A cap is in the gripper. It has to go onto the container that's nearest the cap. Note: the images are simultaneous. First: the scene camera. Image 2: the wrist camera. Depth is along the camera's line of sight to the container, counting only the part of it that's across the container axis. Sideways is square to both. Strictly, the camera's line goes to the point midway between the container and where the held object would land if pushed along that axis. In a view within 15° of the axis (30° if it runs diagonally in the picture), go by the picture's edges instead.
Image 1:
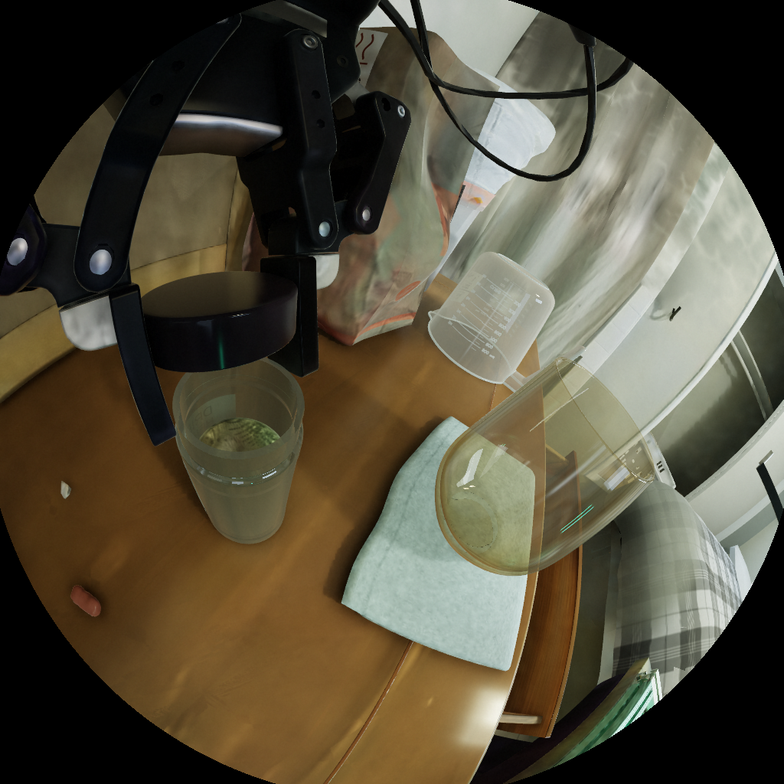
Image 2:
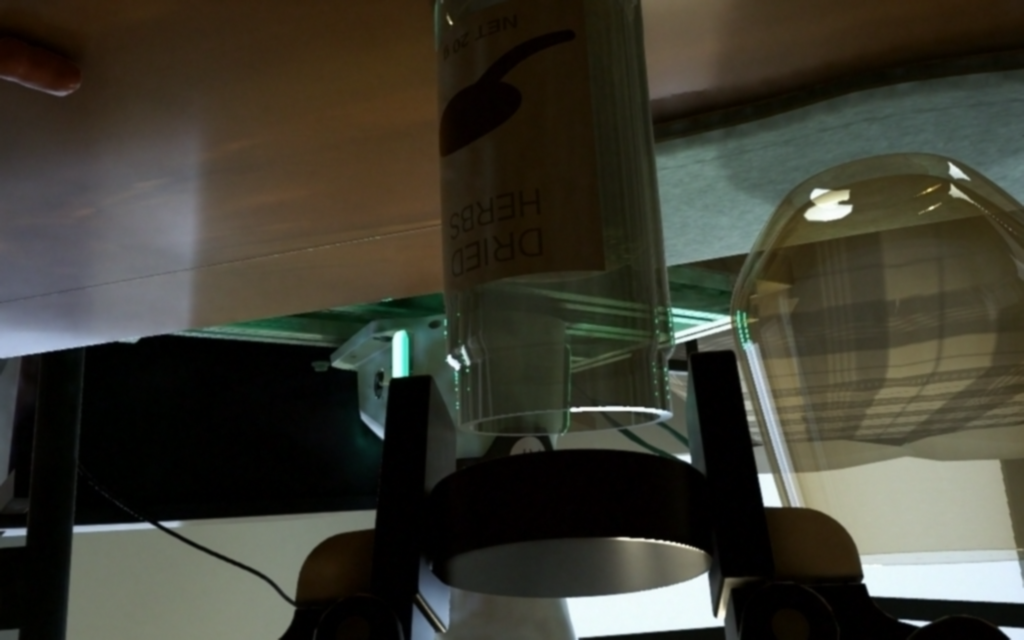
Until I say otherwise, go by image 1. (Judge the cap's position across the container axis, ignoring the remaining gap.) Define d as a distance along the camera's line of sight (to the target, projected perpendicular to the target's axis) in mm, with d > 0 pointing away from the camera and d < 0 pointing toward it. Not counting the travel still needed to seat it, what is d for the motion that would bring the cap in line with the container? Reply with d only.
-12.9
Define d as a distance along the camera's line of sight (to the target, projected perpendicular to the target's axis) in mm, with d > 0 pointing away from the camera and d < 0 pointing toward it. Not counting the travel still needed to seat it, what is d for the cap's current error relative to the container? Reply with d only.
12.9
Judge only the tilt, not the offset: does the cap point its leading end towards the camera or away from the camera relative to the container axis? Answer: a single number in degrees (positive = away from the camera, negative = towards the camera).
-13.6
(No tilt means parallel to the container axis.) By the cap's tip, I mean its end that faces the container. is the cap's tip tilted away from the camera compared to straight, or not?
no
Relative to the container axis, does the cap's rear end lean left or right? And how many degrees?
left, 6.5°
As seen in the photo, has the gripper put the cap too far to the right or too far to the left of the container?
It has put it too far to the left.
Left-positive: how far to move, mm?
-5.8 mm
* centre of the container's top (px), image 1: [238, 397]
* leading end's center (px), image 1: [218, 330]
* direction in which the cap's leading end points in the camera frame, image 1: [-0.19, 0.82, 0.55]
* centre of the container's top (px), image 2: [564, 423]
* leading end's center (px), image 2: [568, 495]
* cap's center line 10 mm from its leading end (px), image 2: [572, 558]
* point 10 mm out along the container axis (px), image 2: [568, 479]
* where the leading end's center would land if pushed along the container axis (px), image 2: [563, 413]
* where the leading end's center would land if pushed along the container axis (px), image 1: [218, 366]
